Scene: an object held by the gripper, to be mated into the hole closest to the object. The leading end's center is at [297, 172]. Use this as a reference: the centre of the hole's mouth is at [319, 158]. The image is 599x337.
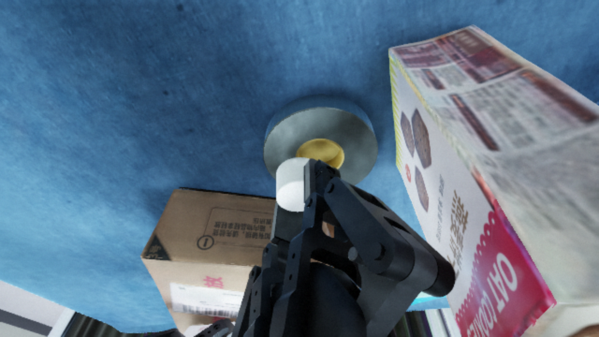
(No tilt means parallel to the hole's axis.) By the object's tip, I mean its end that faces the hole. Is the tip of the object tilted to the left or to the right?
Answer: The tip is tilted to the left.
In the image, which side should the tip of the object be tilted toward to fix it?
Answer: Right
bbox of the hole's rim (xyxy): [297, 140, 342, 174]
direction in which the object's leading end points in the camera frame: [-0.11, -0.71, 0.69]
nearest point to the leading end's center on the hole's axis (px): [320, 171]
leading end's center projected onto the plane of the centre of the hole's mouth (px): [298, 158]
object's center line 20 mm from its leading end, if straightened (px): [296, 192]
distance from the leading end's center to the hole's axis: 17 mm
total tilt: 8 degrees
